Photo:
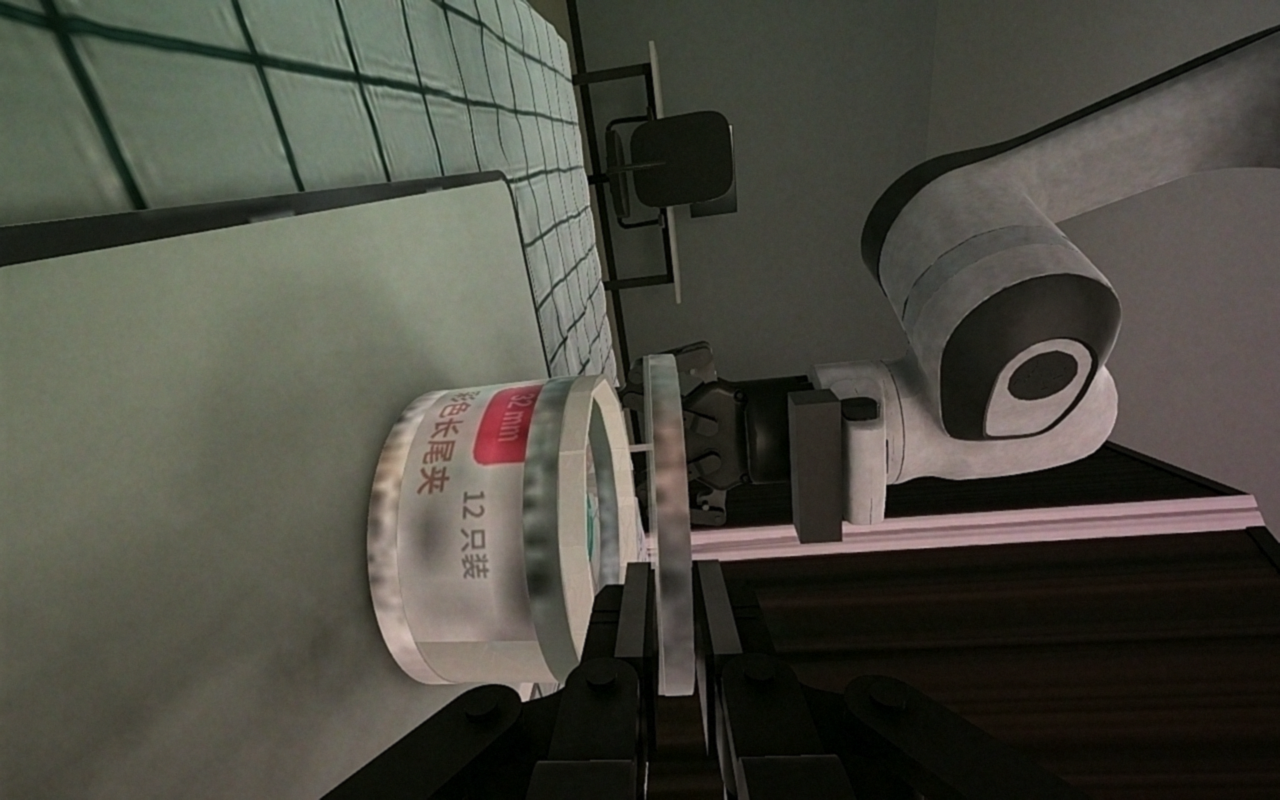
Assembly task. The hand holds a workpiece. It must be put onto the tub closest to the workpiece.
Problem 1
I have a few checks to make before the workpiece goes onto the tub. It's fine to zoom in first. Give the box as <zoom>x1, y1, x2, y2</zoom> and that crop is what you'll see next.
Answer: <zoom>400, 210, 990, 800</zoom>
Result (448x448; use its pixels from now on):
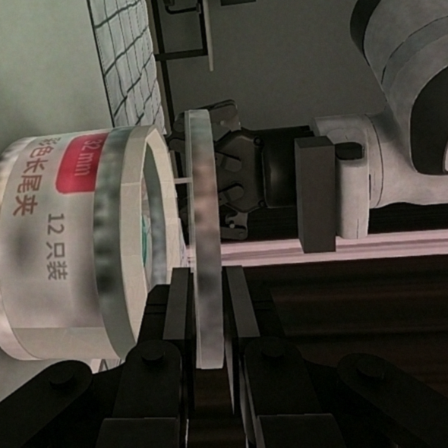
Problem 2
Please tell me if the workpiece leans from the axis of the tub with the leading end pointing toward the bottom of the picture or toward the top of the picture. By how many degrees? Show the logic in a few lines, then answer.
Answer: Leading end at (190, 231)
10 mm back along its center line: (214, 230)
If it were straight, that would be at (214, 230)
The difference has a component of 0.6 px toward the bottom of the picture
At about 2.44 px/mm, that's 0.6 / 2.44 = 0.2 mm
Its rear end leans asin(0.2 / 10) = 1° that way, so its leading end points toward the top of the picture
So: Up, 1°
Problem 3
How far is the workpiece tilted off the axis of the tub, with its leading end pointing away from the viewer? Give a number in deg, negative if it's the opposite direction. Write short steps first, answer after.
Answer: If it were straight, the workpiece would be seen about 84° from end-on
It's seen about 89° from end-on
Its rear end leans 89 - 84 = 5° away from the viewer, so its leading end points toward the viewer
So: -5
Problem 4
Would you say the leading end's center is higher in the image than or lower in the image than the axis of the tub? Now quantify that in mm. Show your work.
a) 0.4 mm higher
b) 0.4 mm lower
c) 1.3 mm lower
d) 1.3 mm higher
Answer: Leading end at (190, 231), tub at (164, 236)
Gap along the axis ≈ 12.8 mm
Pushed straight on, it lands at (160, 233)
Its miss has a component of 3.1 px toward the top of the picture
Scale that way ≈ 2.35 px/mm
Offset = 3.1 / 2.35 = 1.3 mm
So: d
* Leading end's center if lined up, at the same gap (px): (193, 234)
